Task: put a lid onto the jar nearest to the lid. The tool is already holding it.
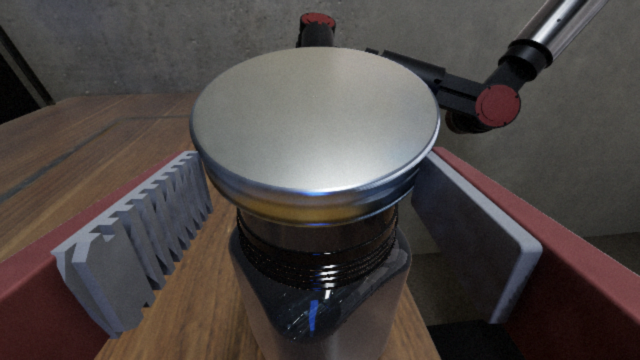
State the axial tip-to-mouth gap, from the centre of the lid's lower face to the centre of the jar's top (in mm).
33.5

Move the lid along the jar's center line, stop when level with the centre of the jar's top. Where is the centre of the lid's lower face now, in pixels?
[318, 201]

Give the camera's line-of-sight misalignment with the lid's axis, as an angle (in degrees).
50

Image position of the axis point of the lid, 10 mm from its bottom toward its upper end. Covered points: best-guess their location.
[316, 111]

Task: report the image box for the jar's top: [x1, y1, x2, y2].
[235, 155, 398, 254]

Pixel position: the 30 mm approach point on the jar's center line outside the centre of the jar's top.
[316, 134]

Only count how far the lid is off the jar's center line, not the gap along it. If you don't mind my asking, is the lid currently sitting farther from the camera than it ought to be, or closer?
closer

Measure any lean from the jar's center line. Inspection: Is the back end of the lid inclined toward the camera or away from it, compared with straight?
The back end is inclined 17° toward the camera.

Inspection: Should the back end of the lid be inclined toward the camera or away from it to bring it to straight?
The back end should be inclined 17° away from the camera.

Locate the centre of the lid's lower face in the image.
[317, 133]

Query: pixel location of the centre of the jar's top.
[317, 191]

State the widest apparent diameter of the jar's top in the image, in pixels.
163

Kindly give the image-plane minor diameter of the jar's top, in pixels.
99

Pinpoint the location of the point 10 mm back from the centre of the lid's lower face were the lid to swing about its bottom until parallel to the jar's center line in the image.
[317, 108]

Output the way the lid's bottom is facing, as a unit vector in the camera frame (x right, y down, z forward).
[0.02, 0.64, 0.77]

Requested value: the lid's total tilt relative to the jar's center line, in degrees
17
